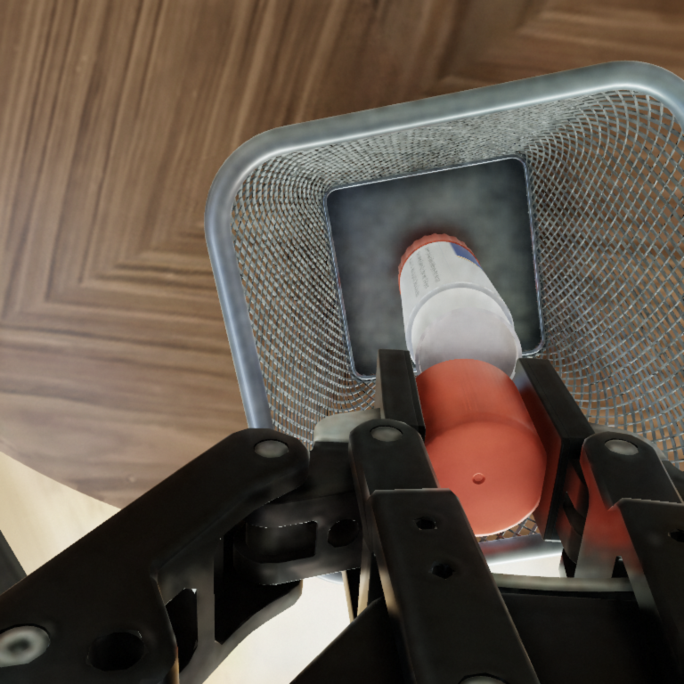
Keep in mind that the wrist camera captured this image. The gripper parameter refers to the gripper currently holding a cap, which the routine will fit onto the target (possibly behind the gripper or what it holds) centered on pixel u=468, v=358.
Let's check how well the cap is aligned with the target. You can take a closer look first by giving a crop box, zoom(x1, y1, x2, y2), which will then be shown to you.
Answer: zoom(310, 230, 660, 580)
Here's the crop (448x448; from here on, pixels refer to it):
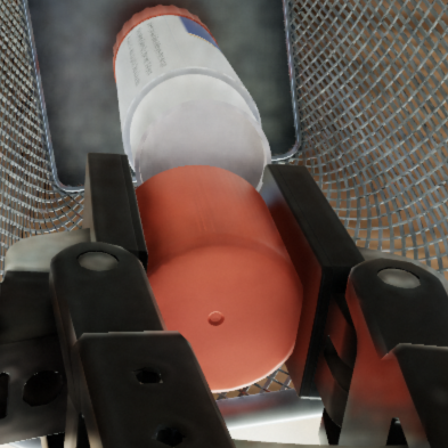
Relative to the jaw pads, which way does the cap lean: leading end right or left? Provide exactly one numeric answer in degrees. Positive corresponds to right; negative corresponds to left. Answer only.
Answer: 0
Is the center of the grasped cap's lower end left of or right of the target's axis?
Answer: left
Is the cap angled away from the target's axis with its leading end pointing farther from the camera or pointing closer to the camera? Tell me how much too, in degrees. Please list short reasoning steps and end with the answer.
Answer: Leading end at [192, 237]
20 mm back along its center line: [210, 298]
If it were straight, that would be at [206, 286]
The difference has a component of 12.7 px farther from the camera
At about 6.17 px/mm, that's 12.7 / 6.17 = 2.1 mm
Its rear end leans asin(2.1 / 20) = 6° that way, so its leading end points closer to the camera
Answer: 6° closer
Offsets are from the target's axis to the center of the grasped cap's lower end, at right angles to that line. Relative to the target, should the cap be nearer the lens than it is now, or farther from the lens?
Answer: Nearer
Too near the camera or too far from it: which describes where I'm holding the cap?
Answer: Too far from it.
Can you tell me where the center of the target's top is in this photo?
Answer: [202, 165]
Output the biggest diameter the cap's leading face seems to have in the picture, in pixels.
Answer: 160
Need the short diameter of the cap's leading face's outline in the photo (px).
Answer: 140
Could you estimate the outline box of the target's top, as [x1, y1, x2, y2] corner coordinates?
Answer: [135, 99, 271, 228]
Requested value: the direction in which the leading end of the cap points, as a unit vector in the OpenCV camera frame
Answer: [0.01, -0.37, 0.93]
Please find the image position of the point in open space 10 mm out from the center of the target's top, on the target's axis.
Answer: [209, 183]
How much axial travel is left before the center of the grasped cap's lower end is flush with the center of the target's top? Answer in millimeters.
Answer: 4.1 mm
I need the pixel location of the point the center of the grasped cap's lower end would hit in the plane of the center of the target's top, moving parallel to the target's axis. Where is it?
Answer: [190, 228]
